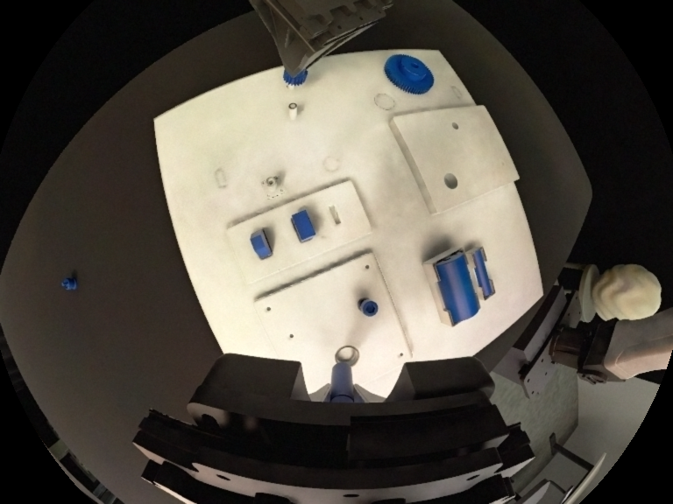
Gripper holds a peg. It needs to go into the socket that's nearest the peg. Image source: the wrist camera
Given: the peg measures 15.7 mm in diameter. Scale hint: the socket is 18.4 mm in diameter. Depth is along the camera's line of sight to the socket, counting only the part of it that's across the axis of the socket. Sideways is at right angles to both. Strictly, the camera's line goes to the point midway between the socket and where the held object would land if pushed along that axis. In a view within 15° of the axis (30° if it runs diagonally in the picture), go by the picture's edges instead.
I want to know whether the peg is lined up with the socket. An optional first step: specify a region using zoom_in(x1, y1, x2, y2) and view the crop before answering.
zoom_in(280, 330, 380, 430)
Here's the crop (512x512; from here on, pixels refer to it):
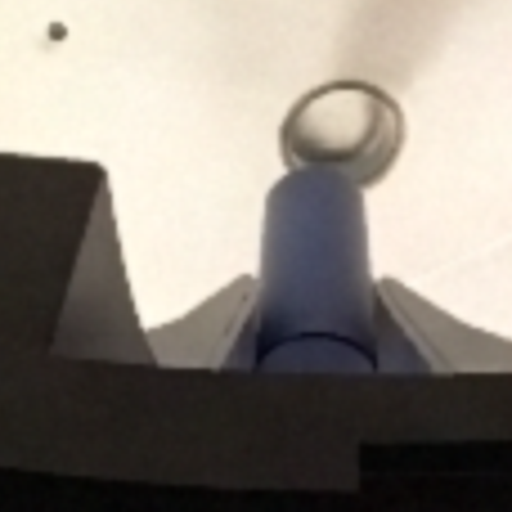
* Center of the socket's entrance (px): [343, 139]
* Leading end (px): [314, 210]
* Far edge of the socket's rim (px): [364, 181]
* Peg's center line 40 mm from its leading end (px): [315, 347]
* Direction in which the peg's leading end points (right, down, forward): [0.02, 0.03, 1.00]
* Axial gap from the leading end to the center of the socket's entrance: 23.9 mm
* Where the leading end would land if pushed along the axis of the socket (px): [289, 151]
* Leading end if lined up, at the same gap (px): [374, 195]

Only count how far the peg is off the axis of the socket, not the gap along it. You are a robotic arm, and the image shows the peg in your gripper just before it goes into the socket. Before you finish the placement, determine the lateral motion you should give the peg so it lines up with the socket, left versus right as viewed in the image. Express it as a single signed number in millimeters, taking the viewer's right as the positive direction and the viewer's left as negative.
+9.2 mm

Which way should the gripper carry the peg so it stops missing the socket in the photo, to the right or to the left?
It should carry it to the right.

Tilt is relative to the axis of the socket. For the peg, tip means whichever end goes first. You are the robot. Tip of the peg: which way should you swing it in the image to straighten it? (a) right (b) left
b

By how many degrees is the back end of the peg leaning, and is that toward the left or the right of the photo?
9°, toward the left.
